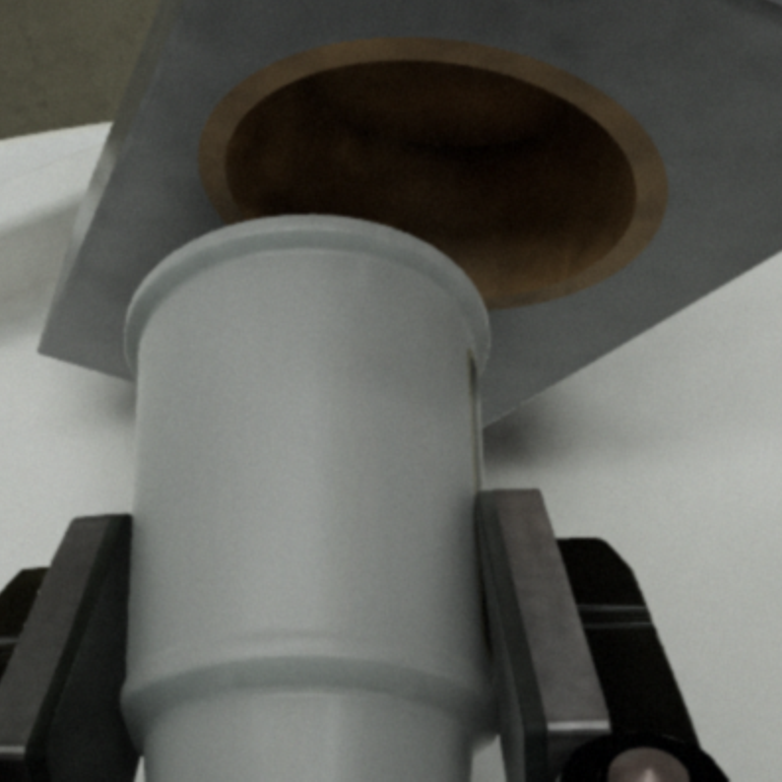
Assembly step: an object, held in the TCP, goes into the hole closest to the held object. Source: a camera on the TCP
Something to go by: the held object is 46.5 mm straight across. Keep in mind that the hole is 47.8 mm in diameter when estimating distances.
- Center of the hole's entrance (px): (423, 198)
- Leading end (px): (305, 341)
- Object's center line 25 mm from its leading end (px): (306, 509)
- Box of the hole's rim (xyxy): [224, 60, 636, 299]
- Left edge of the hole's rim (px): (224, 168)
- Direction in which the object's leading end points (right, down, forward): [0.02, -0.79, 0.62]
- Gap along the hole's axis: 11.9 mm
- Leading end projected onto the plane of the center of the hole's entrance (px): (320, 262)
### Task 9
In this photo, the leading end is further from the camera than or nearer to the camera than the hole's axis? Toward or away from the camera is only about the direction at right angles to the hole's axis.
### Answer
Further
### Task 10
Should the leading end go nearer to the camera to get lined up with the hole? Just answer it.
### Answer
Yes
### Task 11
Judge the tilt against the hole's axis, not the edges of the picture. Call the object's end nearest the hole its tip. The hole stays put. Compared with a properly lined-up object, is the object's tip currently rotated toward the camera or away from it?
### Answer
The tip is rotated 13° away from the camera.
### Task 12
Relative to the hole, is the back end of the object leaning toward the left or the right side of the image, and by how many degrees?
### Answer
Toward the right side, 9 degrees
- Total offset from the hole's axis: 21.8 mm
